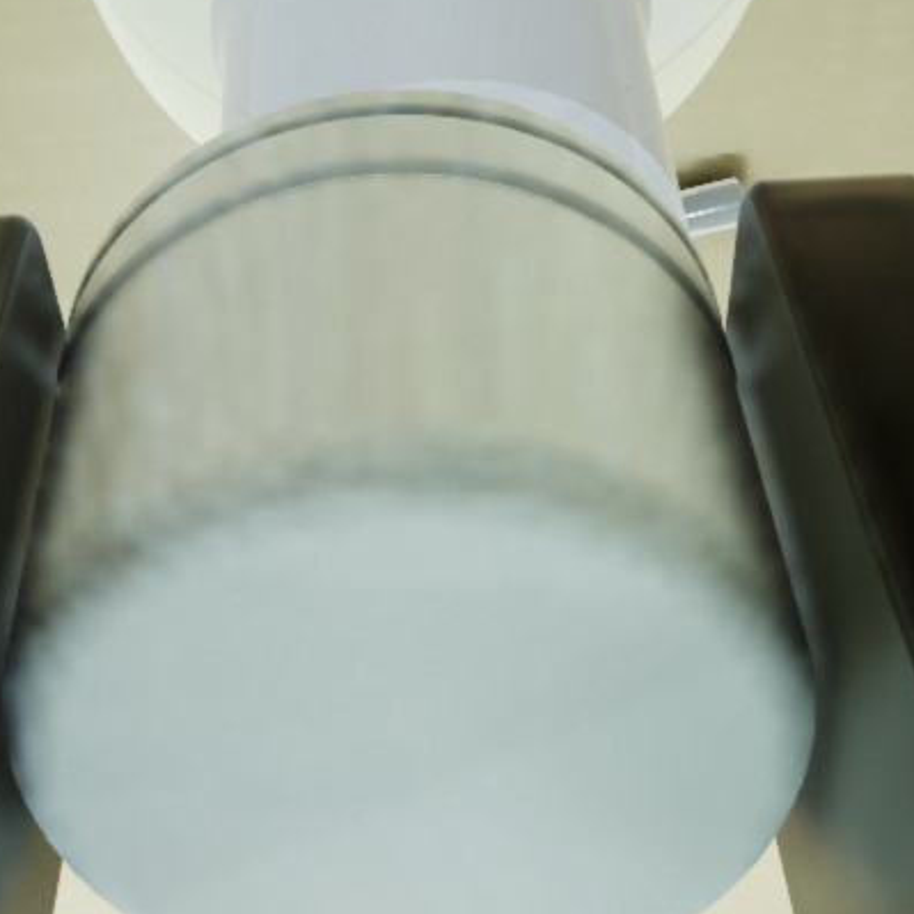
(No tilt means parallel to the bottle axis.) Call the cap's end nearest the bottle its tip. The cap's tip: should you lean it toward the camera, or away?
toward
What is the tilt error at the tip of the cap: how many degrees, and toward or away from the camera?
10° away from the camera
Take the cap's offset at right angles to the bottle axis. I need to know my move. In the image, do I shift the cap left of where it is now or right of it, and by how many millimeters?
Right of it, 3.3 mm
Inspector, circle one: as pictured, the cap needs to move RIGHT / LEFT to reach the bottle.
Right
